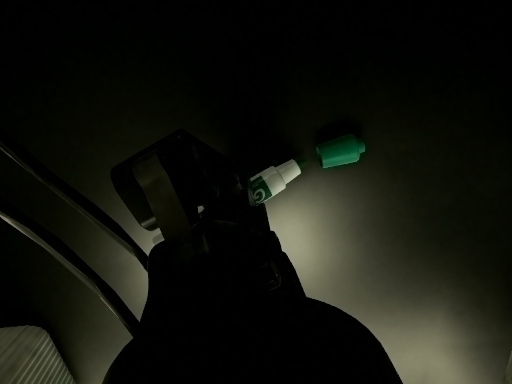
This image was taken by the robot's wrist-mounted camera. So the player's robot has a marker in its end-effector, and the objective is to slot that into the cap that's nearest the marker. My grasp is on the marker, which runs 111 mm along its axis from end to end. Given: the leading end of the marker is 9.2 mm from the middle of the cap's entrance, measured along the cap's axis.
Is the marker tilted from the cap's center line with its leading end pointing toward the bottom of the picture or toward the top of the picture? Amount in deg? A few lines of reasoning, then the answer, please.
Leading end at (305, 160)
30 mm back along its center line: (267, 183)
If it were straight, that would be at (262, 172)
The difference has a component of 12.5 px toward the bottom of the picture
At about 1.5 px/mm, that's 12.5 / 1.5 = 8.3 mm
Its tail end leans asin(8.3 / 30) = 16° that way, so its leading end points toward the top of the picture
Final answer: Up, 16°

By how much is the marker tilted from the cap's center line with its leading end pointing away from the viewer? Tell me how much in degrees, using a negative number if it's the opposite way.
+10
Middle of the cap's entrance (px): (319, 156)
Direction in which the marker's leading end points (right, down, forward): [0.85, -0.52, 0.07]
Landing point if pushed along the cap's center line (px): (318, 157)
